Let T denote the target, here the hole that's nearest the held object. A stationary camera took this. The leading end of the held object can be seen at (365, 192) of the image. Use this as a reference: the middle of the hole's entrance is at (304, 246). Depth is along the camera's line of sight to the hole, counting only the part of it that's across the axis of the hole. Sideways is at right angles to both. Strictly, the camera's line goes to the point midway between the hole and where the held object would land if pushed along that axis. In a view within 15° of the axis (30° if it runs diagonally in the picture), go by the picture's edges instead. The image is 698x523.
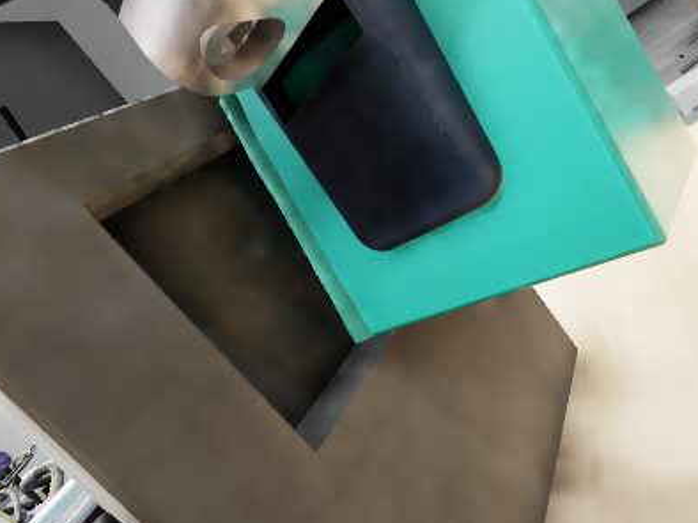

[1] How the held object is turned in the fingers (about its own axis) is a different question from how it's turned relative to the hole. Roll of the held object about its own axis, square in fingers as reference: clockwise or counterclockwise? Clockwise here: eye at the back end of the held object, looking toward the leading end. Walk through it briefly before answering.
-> Across its leading end, its midline runs from (310, 95) to (420, 289)
Square in the fingers, that would run from (298, 98) to (428, 280)
So it's rolled about 9° clockwise
Answer: Clockwise

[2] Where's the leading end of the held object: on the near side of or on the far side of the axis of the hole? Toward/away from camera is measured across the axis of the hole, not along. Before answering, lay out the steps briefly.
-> Leading end at (365, 192), hole at (304, 246)
Gap along the axis ≈ 1.7 mm
Pushed straight in, it lands at (360, 196)
Its miss has a component of 74.1 px to the far side
Scale that way ≈ 3.74 px/mm
Offset = 74.1 / 3.74 = 19.8 mm
Answer: Far side

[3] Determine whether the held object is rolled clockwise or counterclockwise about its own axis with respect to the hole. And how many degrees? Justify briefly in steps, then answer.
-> Across its leading end, its midline runs from (310, 95) to (420, 289)
Matched to the hole, that would run from (294, 100) to (431, 277)
So it's rolled about 13° clockwise
Answer: Clockwise, 13 degrees

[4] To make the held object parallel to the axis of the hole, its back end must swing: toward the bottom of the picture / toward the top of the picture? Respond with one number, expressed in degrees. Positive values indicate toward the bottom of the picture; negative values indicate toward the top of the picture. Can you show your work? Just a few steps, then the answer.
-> Leading end at (365, 192)
30 mm back along its center line: (494, 102)
If it were straight, that would be at (494, 101)
The difference has a component of 0.8 px toward the bottom of the picture
At about 6.76 px/mm, that's 0.8 / 6.76 = 0.1 mm
Its back end leans asin(0.1 / 30) = 0° that way
Answer: 0

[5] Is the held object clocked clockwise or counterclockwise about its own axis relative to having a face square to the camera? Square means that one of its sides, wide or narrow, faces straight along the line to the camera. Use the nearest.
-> Clockwise

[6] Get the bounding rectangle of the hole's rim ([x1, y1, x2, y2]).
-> [81, 95, 433, 457]

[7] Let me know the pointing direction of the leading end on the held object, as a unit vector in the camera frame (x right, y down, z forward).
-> [-0.61, 0.33, 0.72]
